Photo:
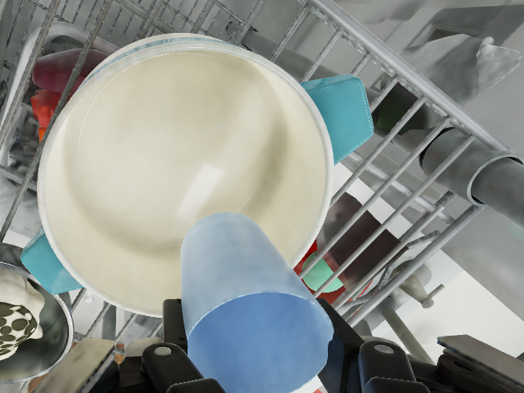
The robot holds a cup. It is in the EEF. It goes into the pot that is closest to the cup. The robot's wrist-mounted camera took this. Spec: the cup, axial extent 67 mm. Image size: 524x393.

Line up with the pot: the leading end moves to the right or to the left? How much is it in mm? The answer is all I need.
Left, 9.3 mm
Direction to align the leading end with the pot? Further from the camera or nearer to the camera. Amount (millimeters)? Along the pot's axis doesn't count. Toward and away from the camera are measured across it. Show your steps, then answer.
Leading end at (222, 248), pot at (187, 206)
Gap along the axis ≈ 1.1 mm
Pushed straight in, it lands at (221, 247)
Its miss has a component of 49.3 px further from the camera
Scale that way ≈ 1.96 px/mm
Offset = 49.3 / 1.96 = 25.2 mm
Answer: Nearer, 25.2 mm
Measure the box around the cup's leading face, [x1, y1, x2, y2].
[180, 210, 264, 283]
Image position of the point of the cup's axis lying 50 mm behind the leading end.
(246, 320)
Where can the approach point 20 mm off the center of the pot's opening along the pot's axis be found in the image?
(193, 230)
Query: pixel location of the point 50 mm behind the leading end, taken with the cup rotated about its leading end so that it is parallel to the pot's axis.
(248, 323)
